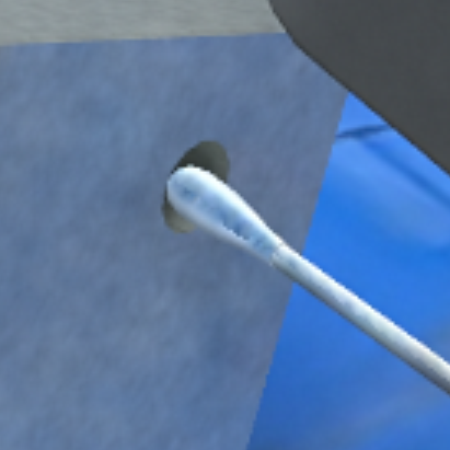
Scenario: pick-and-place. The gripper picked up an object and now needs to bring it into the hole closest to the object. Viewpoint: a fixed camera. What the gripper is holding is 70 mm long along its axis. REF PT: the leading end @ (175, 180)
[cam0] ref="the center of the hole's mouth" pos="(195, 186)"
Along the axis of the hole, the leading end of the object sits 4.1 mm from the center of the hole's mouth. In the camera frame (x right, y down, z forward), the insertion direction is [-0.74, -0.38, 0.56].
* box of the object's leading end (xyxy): [158, 160, 193, 200]
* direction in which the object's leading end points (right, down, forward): [-0.60, -0.45, 0.67]
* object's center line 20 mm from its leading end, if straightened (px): (348, 265)
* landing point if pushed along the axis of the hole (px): (142, 163)
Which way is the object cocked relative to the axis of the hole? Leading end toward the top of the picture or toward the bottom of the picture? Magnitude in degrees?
7° up
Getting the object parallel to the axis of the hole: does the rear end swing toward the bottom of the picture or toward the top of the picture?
up
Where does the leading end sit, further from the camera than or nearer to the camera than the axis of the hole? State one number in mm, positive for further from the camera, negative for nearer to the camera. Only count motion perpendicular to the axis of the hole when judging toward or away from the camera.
-9.2
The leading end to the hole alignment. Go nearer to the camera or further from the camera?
further
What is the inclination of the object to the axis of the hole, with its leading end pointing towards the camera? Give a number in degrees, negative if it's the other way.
-8
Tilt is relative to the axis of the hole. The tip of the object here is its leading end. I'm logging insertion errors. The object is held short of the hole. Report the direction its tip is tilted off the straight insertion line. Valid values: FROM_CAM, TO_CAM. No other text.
FROM_CAM
